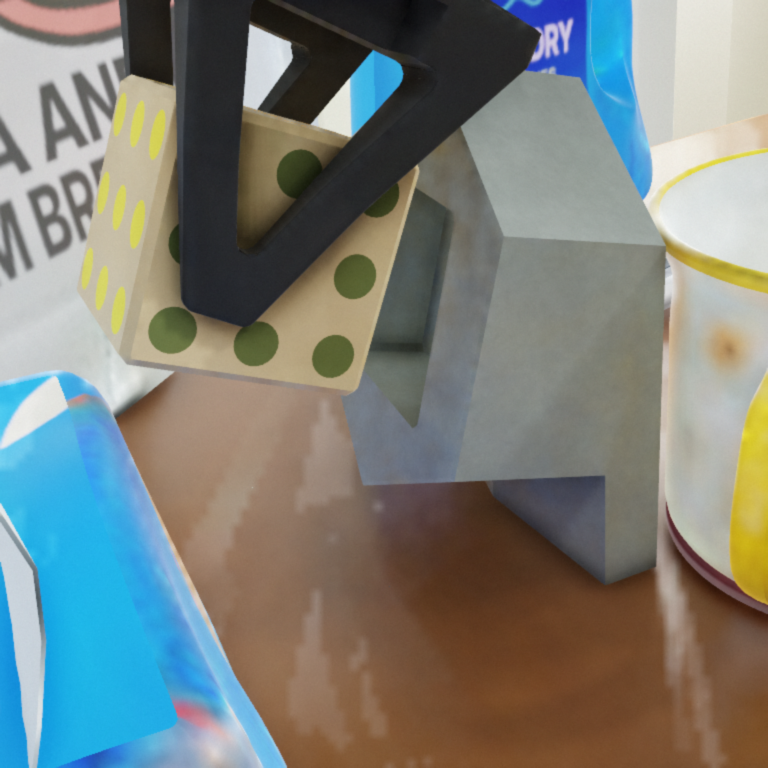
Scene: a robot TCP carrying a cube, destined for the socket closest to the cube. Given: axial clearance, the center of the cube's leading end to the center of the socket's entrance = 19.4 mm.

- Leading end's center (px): (344, 256)
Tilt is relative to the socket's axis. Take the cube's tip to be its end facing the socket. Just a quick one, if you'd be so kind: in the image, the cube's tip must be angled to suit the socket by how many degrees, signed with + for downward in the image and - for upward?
-8°
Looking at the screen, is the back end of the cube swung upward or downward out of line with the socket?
upward
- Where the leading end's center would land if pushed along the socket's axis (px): (418, 259)
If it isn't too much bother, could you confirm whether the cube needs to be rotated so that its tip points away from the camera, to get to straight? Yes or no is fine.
No
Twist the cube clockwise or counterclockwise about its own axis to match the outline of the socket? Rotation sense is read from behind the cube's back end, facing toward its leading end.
Clockwise
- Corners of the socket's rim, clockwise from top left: (373, 159), (455, 213), (416, 432), (345, 348)
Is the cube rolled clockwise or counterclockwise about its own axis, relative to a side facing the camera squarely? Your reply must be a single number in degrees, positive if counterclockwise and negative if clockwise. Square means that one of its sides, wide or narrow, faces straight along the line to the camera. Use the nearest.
-8
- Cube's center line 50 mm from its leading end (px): (136, 210)
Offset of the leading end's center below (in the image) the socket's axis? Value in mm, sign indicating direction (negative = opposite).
-7.7
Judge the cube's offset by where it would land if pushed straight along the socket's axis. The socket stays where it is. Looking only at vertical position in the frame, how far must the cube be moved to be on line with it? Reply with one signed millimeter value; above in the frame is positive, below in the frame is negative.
-7.7 mm
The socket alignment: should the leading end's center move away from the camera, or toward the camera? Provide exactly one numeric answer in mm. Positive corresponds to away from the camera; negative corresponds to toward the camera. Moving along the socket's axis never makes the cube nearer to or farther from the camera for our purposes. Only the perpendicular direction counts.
15.1
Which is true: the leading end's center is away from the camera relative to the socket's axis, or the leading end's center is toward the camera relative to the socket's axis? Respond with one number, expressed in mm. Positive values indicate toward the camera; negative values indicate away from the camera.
15.1
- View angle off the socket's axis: 67 degrees
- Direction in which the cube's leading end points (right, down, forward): [0.87, 0.13, 0.48]
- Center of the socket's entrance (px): (393, 289)
